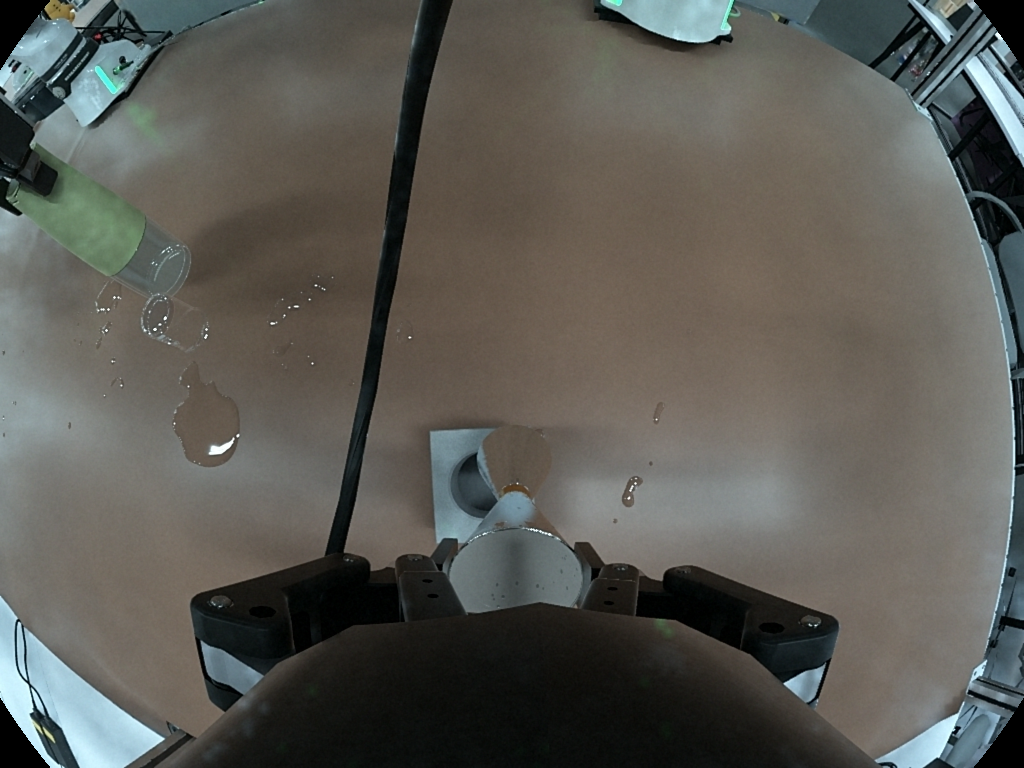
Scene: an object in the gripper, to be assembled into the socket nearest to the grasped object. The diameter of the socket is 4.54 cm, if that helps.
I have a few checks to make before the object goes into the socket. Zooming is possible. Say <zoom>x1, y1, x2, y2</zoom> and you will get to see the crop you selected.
<zoom>340, 340, 690, 690</zoom>
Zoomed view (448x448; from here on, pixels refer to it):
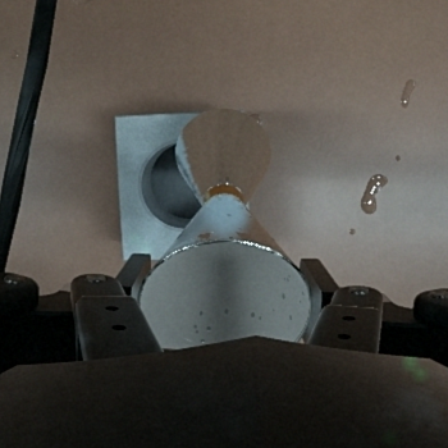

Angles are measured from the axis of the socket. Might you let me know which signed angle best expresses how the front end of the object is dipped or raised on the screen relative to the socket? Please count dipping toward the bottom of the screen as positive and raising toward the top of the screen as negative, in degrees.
-21°

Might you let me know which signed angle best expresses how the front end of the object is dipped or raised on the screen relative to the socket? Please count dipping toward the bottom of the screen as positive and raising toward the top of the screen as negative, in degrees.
-21°

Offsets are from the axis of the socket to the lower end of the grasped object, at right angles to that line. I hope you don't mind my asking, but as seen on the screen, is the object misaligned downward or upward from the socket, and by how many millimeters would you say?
Upward, 17.4 mm
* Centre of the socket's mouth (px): (184, 185)
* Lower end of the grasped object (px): (223, 153)
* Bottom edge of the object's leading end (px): (223, 196)
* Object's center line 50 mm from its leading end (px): (223, 203)
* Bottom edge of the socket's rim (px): (184, 228)
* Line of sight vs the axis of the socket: 6°
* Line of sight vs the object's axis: 22°
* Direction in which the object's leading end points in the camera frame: [0.00, -0.20, 0.98]

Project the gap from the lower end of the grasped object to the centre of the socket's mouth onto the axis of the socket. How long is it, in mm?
Hard to tell from nearly end-on: about 6 to 35 mm. A look from the side would settle it.
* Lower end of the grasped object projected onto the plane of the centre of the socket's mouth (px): (223, 152)
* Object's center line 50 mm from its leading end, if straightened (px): (224, 157)
